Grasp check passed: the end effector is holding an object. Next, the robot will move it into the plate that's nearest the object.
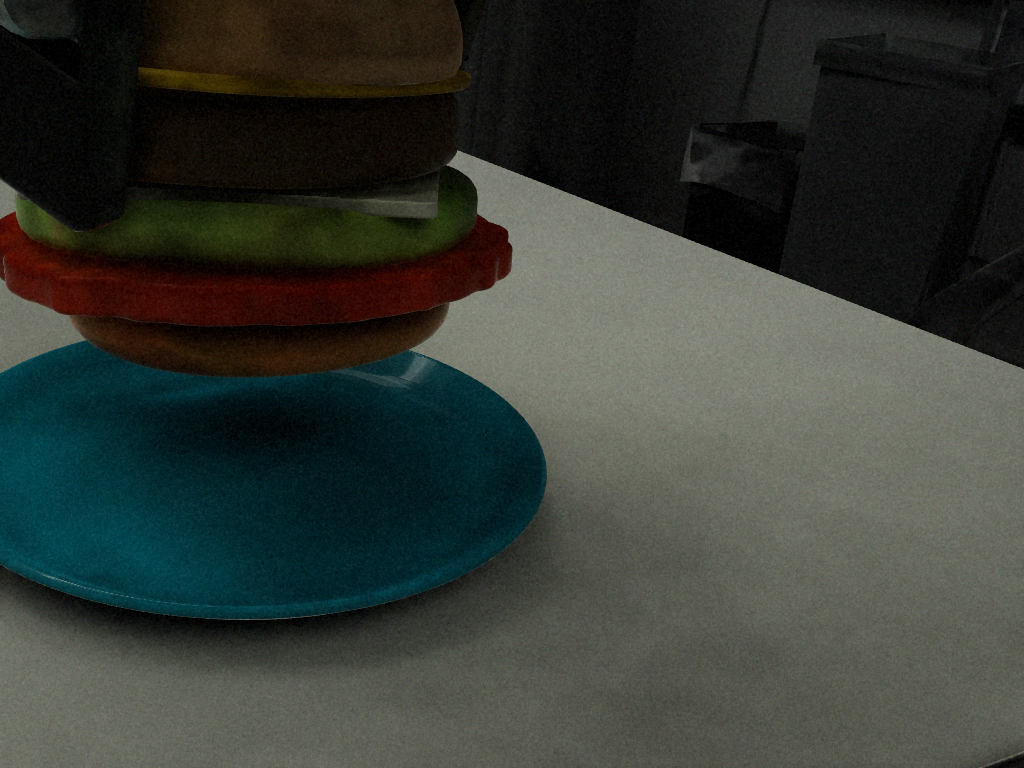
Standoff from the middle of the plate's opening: 19.3 mm
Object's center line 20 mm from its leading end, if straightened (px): (269, 205)

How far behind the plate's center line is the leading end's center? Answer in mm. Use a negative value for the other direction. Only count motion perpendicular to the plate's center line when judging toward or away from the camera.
6.2

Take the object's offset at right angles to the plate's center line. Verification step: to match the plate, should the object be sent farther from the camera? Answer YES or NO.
NO

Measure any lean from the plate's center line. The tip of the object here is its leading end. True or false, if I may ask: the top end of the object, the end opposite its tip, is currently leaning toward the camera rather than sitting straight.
False

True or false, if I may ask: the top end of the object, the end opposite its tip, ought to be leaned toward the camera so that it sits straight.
True
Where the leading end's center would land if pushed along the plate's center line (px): (258, 420)
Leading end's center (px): (263, 319)
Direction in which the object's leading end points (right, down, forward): [-0.06, 0.93, 0.35]

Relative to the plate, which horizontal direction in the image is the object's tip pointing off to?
Right

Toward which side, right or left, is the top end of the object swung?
left
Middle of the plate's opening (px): (256, 436)
